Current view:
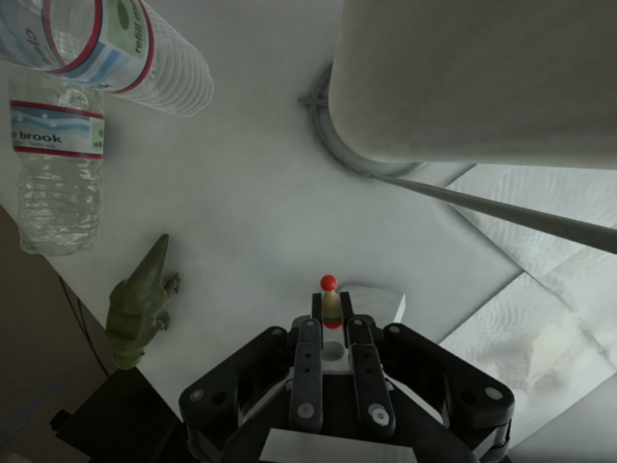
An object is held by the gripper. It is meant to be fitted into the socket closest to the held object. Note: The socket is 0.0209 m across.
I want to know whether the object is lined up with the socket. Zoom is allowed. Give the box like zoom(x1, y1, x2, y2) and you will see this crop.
zoom(260, 250, 410, 400)
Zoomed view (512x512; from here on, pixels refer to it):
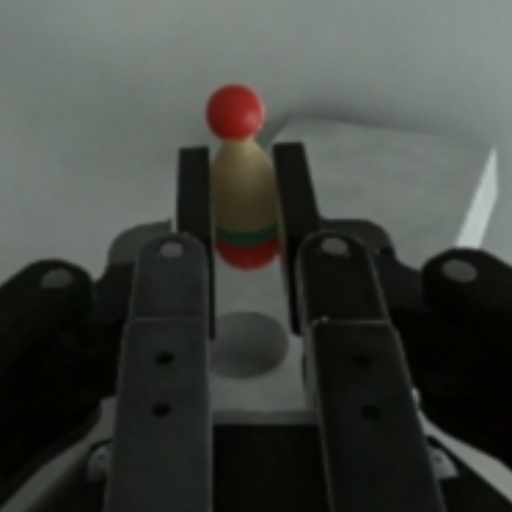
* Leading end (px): [249, 253]
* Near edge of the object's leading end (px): [251, 273]
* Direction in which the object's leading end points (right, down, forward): [0.11, 0.95, 0.28]
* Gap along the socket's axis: 23.0 mm
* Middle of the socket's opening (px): [241, 343]
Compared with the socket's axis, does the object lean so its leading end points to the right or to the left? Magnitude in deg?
Left, 1°
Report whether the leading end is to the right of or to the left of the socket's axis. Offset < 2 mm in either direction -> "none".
Right
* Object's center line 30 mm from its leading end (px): [236, 129]
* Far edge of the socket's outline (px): [238, 311]
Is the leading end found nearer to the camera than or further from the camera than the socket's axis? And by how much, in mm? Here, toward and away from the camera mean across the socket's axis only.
Nearer, 0.5 mm
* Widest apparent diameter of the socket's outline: 94 px
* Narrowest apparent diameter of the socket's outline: 67 px
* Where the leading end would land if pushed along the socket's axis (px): [259, 343]
